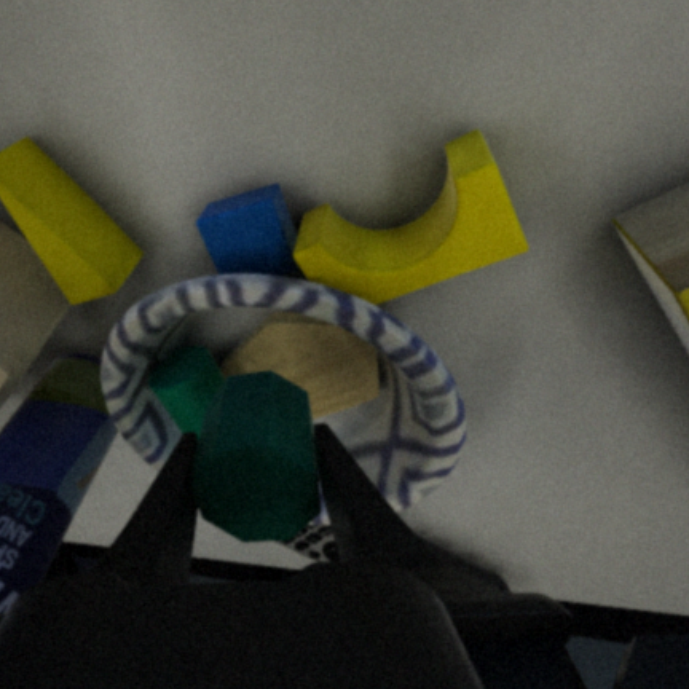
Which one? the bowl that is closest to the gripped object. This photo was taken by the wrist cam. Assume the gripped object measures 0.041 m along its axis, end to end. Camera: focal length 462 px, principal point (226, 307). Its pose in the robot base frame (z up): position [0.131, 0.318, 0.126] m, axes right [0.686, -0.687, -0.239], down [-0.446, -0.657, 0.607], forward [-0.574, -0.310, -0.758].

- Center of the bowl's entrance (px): (264, 429)
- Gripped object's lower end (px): (259, 414)
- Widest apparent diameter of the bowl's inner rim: 320 px
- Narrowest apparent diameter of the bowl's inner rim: 199 px
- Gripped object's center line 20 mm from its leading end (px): (258, 451)
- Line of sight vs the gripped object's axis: 38°
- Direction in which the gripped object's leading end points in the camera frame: [0.09, -0.42, 0.90]
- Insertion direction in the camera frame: [0.24, -0.61, 0.76]
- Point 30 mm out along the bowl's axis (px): (249, 495)
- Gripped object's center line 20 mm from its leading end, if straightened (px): (249, 459)
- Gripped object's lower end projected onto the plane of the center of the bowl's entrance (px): (264, 396)
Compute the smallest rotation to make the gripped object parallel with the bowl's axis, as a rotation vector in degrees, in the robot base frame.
[4, -16, 0]
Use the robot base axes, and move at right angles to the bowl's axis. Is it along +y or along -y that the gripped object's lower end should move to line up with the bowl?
-y
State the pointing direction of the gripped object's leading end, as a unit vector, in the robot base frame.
[-0.27, -0.06, -0.96]
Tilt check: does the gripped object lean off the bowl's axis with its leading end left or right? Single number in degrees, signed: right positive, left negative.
-7
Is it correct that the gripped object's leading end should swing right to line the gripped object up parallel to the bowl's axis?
Yes
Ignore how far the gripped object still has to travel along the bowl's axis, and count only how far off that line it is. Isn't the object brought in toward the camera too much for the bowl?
Yes
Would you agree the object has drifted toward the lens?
Yes
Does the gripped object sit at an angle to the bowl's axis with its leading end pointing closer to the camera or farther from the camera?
Farther
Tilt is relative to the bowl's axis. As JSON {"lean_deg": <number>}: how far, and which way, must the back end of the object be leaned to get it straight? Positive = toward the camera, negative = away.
{"lean_deg": -14}
